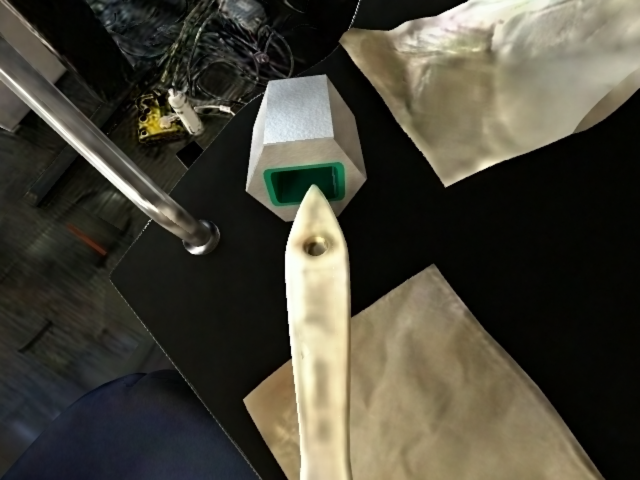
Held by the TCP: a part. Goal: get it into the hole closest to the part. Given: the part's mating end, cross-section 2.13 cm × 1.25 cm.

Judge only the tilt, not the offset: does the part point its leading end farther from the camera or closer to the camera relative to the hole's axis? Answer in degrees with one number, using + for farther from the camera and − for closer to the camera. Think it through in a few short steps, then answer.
If it were straight, the part would be seen about 45° from end-on
It's seen about 47° from end-on
Its tail end leans 47 - 45 = 2° farther from the camera, so its leading end points closer to the camera
Answer: -2
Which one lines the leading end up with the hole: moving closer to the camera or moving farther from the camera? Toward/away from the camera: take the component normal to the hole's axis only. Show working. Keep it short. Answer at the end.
Leading end at (315, 193), hole at (306, 185)
Gap along the axis ≈ 2.4 mm
Pushed straight in, it lands at (314, 189)
Its miss has a component of 4.0 px farther from the camera
Scale that way ≈ 1.8 px/mm
Offset = 4.0 / 1.8 = 2.2 mm
Answer: closer
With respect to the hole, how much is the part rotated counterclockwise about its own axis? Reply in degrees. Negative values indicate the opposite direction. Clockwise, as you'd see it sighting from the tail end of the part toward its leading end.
0
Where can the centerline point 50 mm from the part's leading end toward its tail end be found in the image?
(321, 311)
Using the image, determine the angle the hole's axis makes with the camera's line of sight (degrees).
44 degrees
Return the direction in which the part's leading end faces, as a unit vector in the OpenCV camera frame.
[-0.05, -0.82, 0.57]
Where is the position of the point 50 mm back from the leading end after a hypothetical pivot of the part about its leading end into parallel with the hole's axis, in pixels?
(321, 310)
